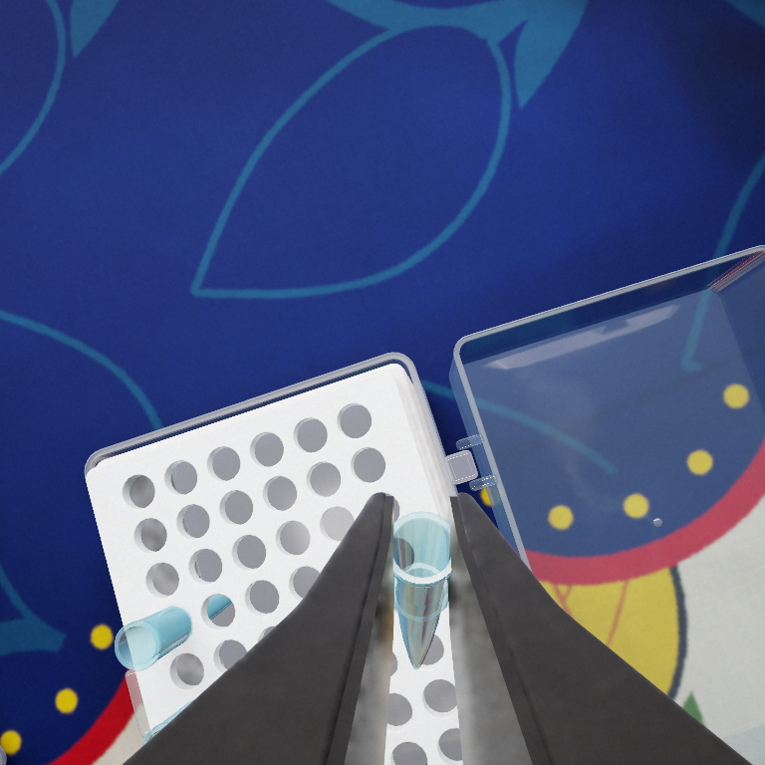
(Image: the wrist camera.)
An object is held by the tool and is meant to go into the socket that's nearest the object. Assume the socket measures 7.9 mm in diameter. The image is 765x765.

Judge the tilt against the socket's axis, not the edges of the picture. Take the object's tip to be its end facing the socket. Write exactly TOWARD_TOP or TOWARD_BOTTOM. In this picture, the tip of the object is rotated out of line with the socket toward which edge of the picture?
TOWARD_BOTTOM
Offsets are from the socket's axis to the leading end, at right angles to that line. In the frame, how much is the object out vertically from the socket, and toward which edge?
0.9 mm, toward the bottom edge
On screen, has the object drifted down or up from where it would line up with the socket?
Down
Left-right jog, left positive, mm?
-1.3 mm
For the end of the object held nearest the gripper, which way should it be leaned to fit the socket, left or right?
left
